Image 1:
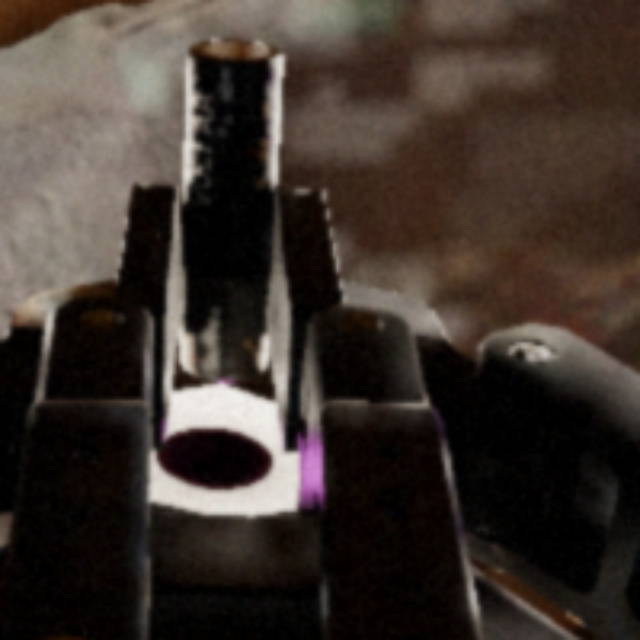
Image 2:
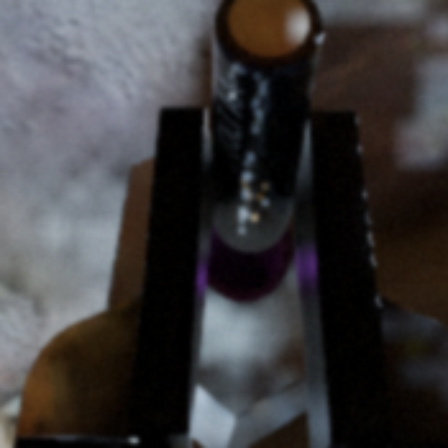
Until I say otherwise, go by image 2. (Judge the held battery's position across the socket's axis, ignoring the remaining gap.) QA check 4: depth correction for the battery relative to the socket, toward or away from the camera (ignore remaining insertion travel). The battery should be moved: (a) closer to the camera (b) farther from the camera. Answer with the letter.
b
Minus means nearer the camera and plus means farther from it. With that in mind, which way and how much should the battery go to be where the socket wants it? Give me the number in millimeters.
+1.8 mm
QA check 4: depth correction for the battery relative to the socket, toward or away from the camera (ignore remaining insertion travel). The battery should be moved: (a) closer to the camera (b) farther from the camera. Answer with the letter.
b
